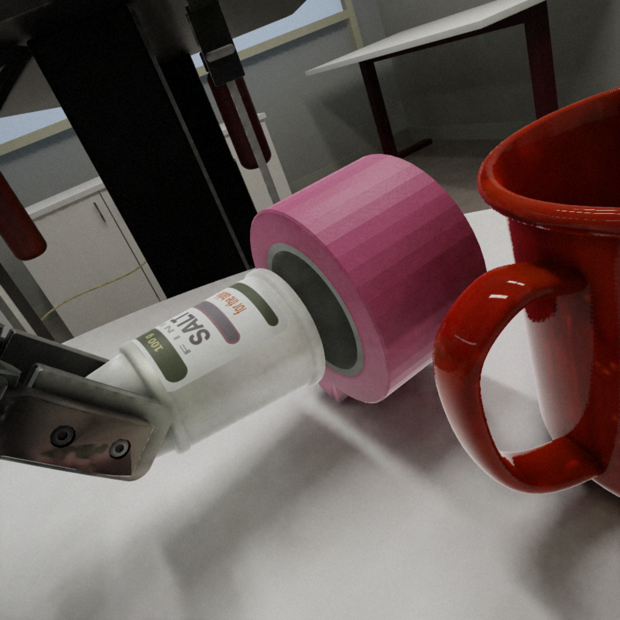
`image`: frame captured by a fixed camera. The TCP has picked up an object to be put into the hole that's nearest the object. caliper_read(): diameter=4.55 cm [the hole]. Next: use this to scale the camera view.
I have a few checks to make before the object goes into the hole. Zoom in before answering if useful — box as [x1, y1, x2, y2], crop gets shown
[60, 130, 400, 470]
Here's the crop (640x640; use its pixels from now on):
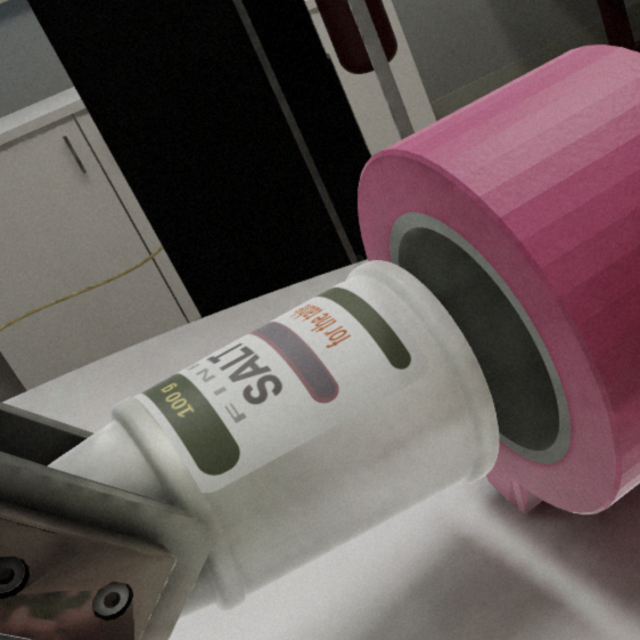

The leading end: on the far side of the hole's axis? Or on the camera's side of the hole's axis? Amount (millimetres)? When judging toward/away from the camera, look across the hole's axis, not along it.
far side, 10.8 mm

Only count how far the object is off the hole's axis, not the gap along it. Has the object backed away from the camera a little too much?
Yes

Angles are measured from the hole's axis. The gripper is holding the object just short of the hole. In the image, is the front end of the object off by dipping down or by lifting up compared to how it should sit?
down

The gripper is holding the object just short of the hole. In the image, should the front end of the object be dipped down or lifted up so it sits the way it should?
up

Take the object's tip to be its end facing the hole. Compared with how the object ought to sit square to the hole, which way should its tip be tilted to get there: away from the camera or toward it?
Toward it

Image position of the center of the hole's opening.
[473, 342]

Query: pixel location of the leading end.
[427, 368]

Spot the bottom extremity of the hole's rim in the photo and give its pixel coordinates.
[543, 450]

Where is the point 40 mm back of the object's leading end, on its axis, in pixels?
[233, 478]

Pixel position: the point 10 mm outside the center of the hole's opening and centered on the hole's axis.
[428, 371]

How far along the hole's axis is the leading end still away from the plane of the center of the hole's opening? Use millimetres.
6.5 mm

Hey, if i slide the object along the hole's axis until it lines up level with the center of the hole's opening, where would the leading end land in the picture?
[454, 350]
